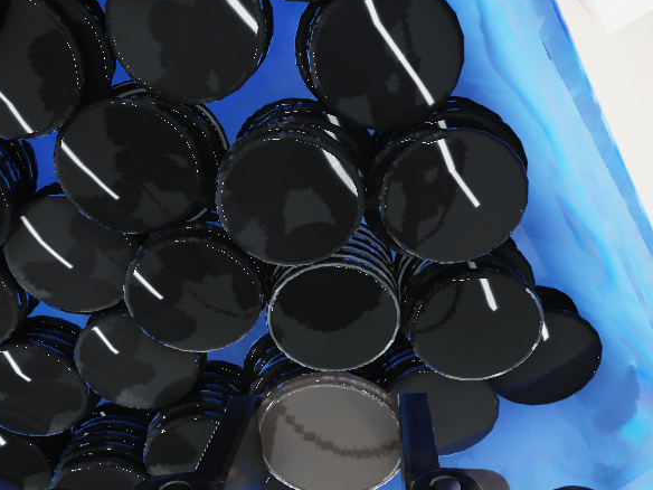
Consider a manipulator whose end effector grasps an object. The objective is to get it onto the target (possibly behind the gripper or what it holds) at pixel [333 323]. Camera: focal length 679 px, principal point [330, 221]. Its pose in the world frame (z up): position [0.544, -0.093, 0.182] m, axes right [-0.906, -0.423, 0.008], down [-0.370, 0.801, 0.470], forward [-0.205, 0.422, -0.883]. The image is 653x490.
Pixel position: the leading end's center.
[331, 432]
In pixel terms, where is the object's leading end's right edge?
[409, 435]
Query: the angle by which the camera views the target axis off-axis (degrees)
37
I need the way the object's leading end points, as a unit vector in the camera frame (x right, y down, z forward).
[0.07, -0.44, 0.89]
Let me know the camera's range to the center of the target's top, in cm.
18.4 cm
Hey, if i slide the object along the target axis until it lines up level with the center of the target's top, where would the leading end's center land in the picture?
[330, 350]
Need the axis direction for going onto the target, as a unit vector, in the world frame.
[0.00, 0.00, -1.00]
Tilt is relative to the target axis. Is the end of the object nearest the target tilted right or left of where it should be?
right
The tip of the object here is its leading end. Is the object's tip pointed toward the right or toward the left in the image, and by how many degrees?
Toward the right, 4°
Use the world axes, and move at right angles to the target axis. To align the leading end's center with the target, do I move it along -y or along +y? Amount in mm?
8.8 mm -y
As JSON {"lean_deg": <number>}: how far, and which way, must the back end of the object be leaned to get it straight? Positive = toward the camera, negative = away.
{"lean_deg": -2}
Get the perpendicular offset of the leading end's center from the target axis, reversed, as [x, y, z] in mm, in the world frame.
[3.1, -8.8, 0.0]
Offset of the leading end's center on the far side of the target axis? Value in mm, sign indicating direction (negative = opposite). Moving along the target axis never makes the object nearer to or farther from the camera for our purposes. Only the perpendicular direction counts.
+9.3
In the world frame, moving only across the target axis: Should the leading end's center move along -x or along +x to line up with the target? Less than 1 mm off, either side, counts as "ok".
+x
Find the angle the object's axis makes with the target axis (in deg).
5
